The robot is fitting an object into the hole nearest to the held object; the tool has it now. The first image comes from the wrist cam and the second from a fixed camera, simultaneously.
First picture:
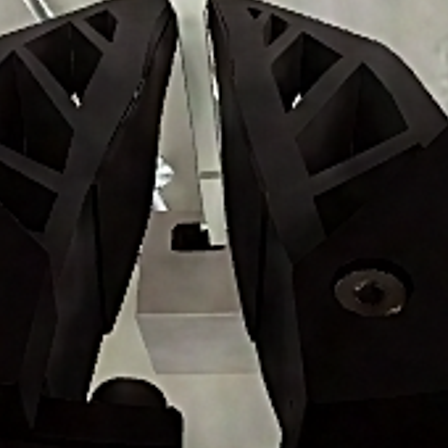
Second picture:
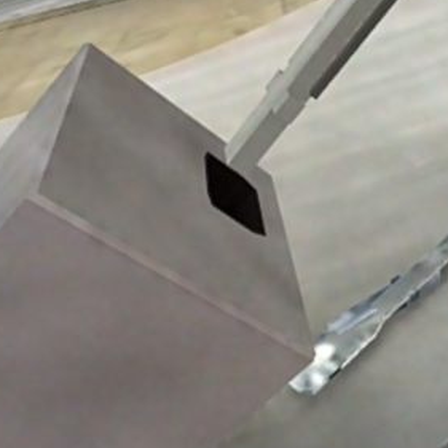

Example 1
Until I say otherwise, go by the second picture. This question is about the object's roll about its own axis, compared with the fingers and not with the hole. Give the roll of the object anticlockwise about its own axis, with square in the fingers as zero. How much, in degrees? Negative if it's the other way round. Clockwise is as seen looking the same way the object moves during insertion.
+3
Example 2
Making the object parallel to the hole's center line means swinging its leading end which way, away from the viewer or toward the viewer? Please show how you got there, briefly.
If it were straight, the object would be seen about 71° from end-on
It's seen about 68° from end-on
Its tail end leans 71 - 68 = 3° toward the viewer, so its leading end points away from the viewer
Final answer: toward
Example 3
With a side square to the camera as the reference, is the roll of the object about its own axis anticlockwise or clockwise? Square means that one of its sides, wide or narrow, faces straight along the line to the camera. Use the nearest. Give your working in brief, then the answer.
Across its leading end, its midline runs from (225, 156) to (245, 167)
Square to the camera, that would run from (226, 154) to (244, 169)
So it's rolled about 23° anticlockwise
Final answer: anticlockwise
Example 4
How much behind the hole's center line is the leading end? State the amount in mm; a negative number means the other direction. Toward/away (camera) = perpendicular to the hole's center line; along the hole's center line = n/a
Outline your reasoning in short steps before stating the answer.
The second picture: leading end at (235, 161), hole at (234, 193)
The first picture: leading end at (218, 240), hole at (198, 236)
Let g be the gap along the axis, d the offset away from the second picture's camera, and s the offset to the right in the second picture
s ≈ -2.5 mm
In the second picture it looks 2.7 mm out along the axis: 0.93 g + 0.36 d + 0.01 s = 2.7
In the first picture it looks 4.6 mm across the axis (right is positive): -0.84 d + 0.55 s = 4.6
Solving: g = 5.7 mm, d = -7.1 mm
Final answer: -7.1
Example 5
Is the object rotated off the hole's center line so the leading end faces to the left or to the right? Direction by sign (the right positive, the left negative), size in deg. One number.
+5
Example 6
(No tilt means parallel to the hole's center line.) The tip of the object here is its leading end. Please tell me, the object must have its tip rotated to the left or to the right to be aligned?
To the left.
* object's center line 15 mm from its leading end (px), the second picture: (316, 59)
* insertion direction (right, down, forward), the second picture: [-0.69, 0.67, 0.27]
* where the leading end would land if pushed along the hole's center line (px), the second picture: (203, 194)
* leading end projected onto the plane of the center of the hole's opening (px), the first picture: (220, 252)
